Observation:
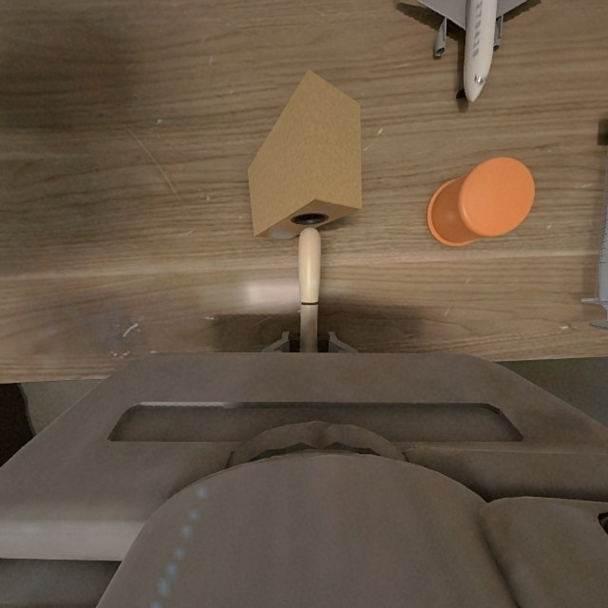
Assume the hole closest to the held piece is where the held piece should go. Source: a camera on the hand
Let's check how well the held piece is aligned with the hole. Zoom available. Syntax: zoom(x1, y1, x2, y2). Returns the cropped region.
zoom(250, 190, 380, 320)
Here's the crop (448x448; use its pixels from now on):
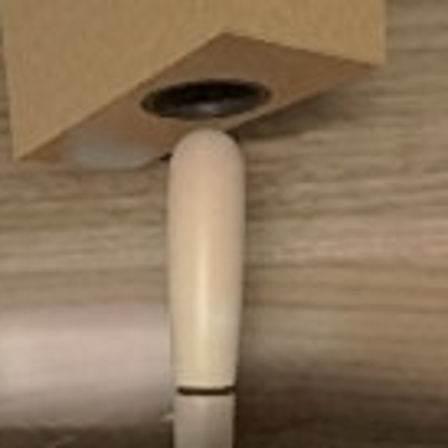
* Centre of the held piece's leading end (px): (207, 129)
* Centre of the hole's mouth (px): (206, 101)
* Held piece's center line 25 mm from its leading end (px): (205, 249)
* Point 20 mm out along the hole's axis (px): (211, 209)
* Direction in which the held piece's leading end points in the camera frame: [0.01, -0.99, -0.17]
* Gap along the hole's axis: 1.6 mm
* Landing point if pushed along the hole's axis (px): (206, 121)
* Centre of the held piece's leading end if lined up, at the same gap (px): (206, 110)
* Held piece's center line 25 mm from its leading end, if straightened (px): (213, 249)
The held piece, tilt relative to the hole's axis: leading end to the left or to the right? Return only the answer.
Right
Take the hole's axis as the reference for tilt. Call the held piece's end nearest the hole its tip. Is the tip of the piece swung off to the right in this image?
Yes.
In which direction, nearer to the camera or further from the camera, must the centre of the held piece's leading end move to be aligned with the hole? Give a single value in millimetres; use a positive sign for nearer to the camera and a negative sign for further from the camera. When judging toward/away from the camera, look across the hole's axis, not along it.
14.3
